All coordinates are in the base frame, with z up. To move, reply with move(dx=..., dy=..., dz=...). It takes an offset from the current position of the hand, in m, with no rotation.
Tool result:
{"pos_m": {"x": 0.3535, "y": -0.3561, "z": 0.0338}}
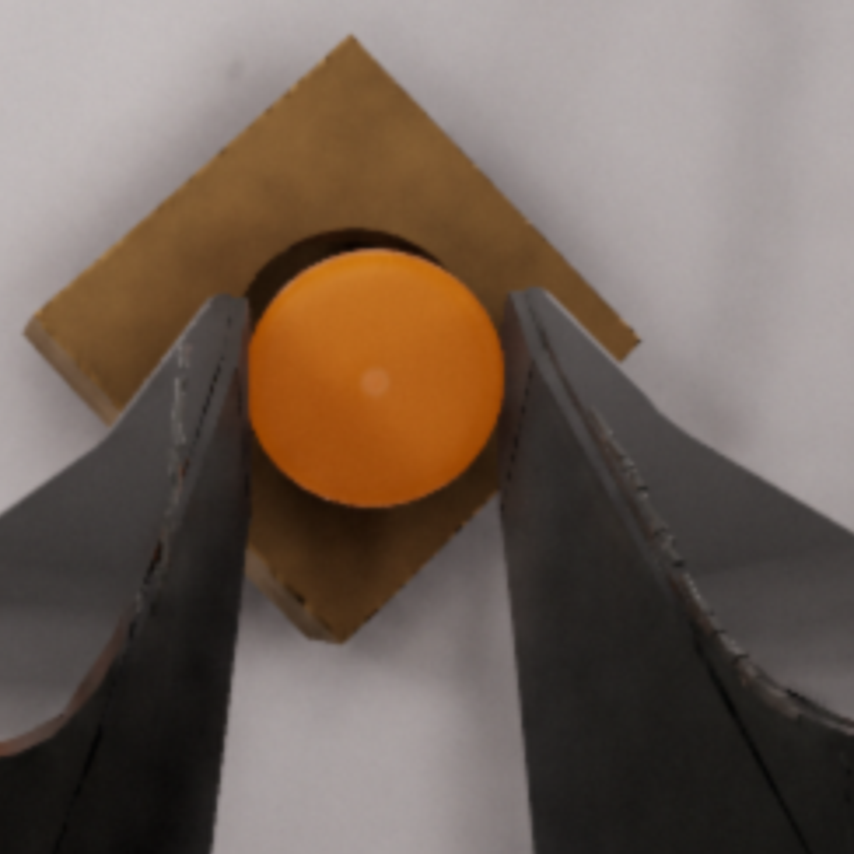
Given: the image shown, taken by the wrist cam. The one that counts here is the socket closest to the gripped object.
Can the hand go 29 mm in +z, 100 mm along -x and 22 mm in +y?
move(dx=-0.1000, dy=0.0220, dz=0.0290)
